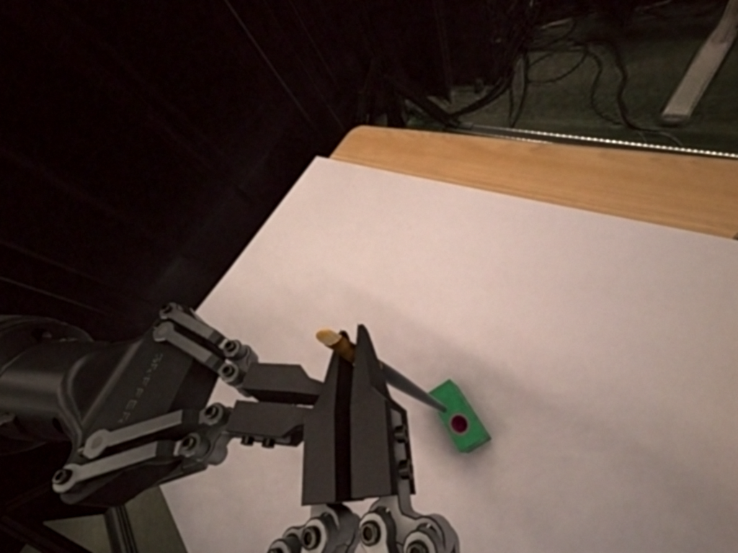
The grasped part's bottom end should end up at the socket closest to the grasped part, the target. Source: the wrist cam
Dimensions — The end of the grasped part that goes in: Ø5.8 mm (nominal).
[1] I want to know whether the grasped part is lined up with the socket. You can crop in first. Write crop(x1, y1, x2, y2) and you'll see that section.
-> crop(400, 360, 500, 460)
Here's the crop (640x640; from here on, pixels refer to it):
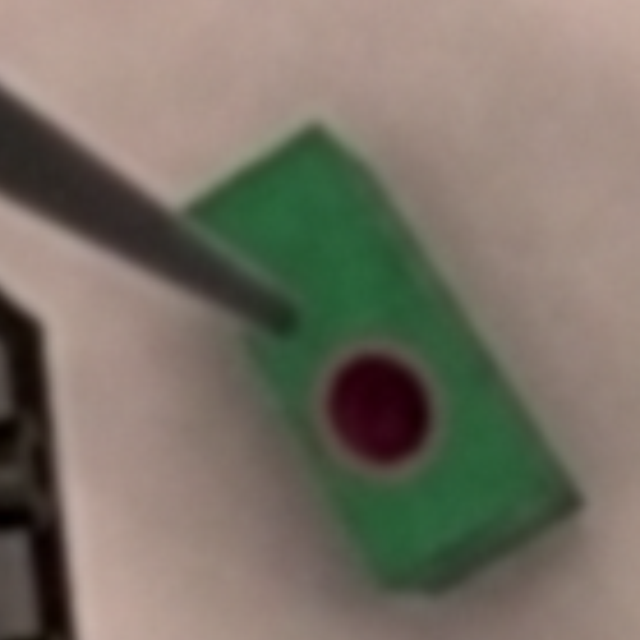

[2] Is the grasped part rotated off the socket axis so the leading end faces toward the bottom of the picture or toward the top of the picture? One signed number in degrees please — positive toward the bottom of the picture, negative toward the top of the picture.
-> 3

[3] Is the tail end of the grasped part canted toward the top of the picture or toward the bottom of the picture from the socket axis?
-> Up

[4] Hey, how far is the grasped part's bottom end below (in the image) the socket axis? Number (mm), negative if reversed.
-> -7.2

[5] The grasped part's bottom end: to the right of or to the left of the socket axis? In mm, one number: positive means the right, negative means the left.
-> -4.8

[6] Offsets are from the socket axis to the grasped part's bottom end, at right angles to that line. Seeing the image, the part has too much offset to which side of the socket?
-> The left

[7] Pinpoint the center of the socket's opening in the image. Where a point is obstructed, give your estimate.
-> (378, 408)

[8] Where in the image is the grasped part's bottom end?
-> (280, 317)

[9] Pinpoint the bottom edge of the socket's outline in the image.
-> (385, 463)

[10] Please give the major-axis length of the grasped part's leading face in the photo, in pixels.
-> 53 px

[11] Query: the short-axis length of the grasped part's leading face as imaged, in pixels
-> 48 px

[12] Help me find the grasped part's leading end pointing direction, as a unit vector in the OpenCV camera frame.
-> [0.46, 0.49, 0.74]

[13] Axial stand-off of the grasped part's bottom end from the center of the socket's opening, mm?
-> Unclear from nearly end-on: probably 15 to 43 mm. A side view would help.

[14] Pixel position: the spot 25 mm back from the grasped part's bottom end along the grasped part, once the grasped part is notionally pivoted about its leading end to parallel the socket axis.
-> (219, 285)

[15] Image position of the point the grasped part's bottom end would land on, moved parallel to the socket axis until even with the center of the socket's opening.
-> (329, 343)

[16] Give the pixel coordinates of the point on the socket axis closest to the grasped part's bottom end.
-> (332, 386)
